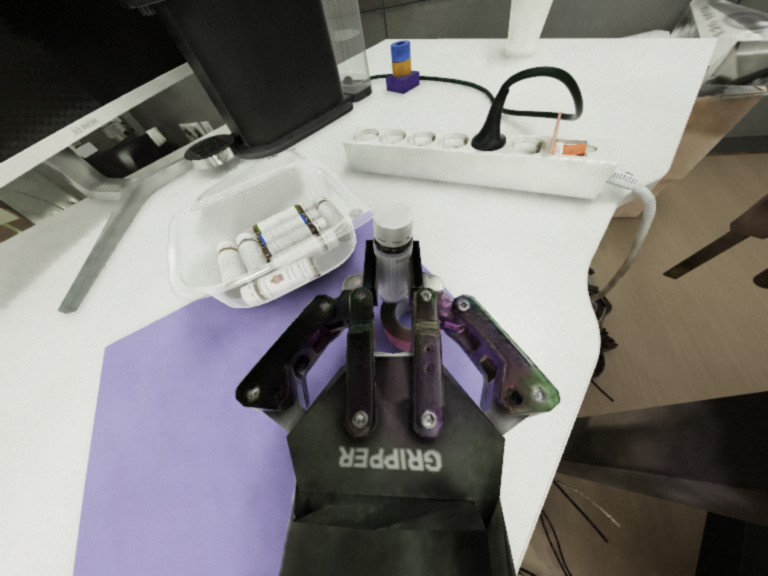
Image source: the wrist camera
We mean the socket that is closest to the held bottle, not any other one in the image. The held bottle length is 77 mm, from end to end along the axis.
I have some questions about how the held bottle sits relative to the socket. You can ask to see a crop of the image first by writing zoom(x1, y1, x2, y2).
zoom(320, 230, 490, 400)
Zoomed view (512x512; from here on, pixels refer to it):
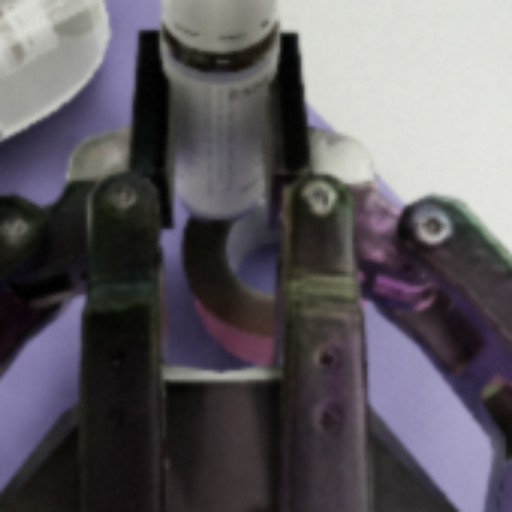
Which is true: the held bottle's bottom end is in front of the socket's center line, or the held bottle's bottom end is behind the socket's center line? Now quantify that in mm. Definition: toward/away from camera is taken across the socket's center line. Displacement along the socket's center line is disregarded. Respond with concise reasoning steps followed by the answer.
Leading end at (219, 188), socket at (276, 245)
Gap along the axis ≈ 13.5 mm
Pushed straight in, it lands at (224, 213)
Its miss has a component of 39.1 px away from the viewer
Scale that way ≈ 3.2 px/mm
Offset = 39.1 / 3.2 = 12.2 mm
Answer: 12.2 mm behind
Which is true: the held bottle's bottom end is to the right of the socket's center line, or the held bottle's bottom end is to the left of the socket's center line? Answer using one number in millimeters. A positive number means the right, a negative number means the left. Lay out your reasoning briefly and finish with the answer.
Leading end at (219, 188), socket at (276, 245)
Gap along the axis ≈ 13.5 mm
Pushed straight in, it lands at (224, 213)
Its miss has a component of 45.5 px to the left
Scale that way ≈ 3.65 px/mm
Offset = 45.5 / 3.65 = 12.5 mm
Answer: -12.5
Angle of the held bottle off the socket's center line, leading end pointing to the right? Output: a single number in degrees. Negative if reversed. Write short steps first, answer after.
Leading end at (219, 188)
50 mm back along its center line: (219, 59)
If it were straight, that would be at (192, 60)
The difference has a component of 27.4 px to the right
At about 4.88 px/mm, that's 27.4 / 4.88 = 5.6 mm
Its back end leans asin(5.6 / 50) = 6° that way, so its leading end points to the left
Answer: -6
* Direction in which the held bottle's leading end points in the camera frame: [0.03, 0.54, 0.84]
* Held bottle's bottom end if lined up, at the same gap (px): (273, 220)
